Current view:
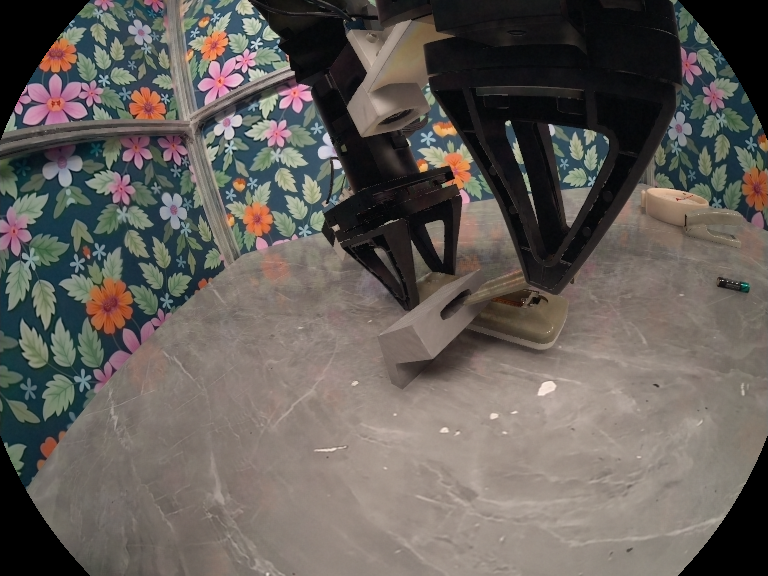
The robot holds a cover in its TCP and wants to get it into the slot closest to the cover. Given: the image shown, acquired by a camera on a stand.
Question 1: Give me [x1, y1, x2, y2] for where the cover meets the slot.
[420, 230, 550, 360]
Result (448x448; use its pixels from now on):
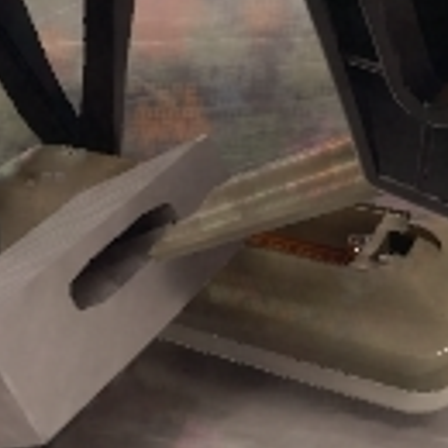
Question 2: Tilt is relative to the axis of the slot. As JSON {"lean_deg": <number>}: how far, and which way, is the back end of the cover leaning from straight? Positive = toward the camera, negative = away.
{"lean_deg": 4}
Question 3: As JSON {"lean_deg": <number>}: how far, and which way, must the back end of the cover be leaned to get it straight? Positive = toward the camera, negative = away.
{"lean_deg": -4}
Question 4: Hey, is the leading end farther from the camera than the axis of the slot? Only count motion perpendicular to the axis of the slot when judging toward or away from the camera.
yes
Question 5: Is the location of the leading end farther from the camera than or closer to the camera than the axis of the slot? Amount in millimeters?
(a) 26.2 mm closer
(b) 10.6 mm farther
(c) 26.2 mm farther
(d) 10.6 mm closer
b
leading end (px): (189, 220)
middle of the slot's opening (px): (127, 253)
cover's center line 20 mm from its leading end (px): (283, 189)
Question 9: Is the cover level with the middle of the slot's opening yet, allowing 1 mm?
no
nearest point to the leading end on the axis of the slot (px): (147, 246)
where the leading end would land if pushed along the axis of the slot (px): (169, 228)
